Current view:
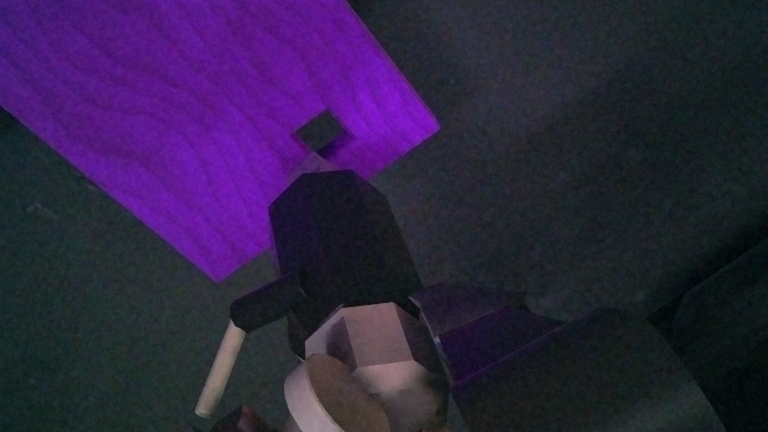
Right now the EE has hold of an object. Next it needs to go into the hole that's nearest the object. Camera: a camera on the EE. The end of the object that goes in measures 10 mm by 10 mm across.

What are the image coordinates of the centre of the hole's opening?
[322, 138]
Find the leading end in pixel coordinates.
[312, 168]
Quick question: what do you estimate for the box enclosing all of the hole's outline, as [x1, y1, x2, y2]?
[289, 108, 354, 166]
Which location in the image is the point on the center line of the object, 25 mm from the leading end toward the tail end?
[328, 223]
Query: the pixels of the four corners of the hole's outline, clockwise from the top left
[289, 136], [327, 108], [354, 140], [317, 166]
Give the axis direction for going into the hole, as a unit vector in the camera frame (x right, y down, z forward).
[-0.22, -0.60, 0.77]
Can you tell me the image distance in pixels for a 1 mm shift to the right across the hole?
4.1
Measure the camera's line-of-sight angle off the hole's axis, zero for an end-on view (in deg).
33°
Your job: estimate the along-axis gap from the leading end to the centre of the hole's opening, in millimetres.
3.5 mm
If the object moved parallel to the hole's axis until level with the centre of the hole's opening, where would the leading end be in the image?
[309, 160]
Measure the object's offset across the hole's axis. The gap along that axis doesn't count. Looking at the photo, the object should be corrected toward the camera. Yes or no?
Yes
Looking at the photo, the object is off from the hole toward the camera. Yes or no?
No
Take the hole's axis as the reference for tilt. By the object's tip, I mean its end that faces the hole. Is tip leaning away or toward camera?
away
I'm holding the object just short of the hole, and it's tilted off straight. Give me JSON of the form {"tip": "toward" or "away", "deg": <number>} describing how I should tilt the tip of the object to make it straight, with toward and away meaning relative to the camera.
{"tip": "toward", "deg": 4}
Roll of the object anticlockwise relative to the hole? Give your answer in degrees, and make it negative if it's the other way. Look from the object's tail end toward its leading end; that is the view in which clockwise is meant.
9
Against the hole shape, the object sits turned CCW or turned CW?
CCW
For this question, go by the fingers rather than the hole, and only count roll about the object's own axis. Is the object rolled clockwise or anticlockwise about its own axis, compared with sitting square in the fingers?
anticlockwise
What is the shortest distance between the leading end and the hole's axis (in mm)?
7.0 mm
